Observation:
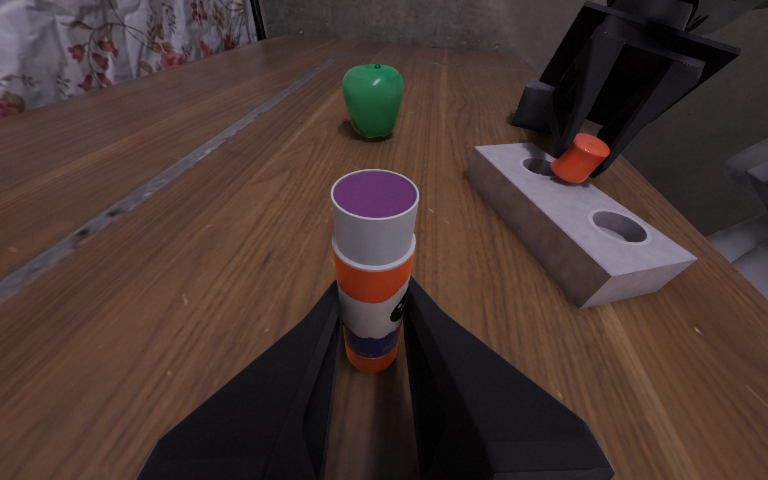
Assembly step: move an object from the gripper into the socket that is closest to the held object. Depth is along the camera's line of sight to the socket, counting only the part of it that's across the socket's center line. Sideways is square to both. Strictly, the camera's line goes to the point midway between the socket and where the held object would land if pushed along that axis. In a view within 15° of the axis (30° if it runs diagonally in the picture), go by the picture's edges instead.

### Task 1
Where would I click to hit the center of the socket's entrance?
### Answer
(541, 166)
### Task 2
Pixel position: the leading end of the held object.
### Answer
(567, 171)
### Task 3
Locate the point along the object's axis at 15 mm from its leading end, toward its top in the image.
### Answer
(581, 155)
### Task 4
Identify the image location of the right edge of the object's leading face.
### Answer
(584, 179)
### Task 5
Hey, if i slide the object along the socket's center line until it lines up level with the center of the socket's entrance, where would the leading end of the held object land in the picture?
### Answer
(563, 177)
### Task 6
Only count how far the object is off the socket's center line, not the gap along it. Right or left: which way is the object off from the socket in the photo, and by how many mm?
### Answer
Right, 18.5 mm
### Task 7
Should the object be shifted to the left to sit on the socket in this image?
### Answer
Yes
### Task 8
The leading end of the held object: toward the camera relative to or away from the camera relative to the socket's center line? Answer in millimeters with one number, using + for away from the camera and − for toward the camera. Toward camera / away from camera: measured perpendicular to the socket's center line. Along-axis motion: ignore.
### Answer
-6.5
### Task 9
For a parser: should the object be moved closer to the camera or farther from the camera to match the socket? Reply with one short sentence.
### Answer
It should be moved farther from the camera.
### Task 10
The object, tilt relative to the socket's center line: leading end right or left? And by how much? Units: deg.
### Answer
11.0 degrees left
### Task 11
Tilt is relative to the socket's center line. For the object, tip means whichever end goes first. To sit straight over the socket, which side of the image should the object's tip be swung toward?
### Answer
Right
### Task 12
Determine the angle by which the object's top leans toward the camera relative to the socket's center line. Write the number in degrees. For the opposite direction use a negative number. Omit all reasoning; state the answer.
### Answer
5.2
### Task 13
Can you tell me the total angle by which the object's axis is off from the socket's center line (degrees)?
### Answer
12.1
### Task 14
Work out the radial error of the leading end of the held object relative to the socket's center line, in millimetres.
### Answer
19.6
